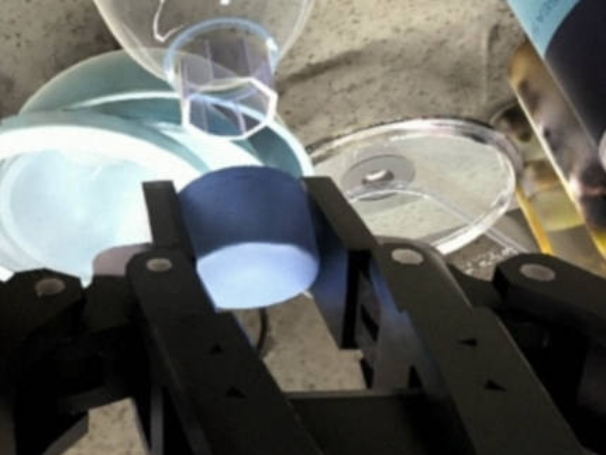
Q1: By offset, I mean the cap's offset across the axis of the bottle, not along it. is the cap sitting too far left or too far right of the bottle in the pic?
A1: too far left
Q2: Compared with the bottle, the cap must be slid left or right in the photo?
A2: Right
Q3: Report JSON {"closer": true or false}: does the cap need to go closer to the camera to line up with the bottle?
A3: {"closer": false}
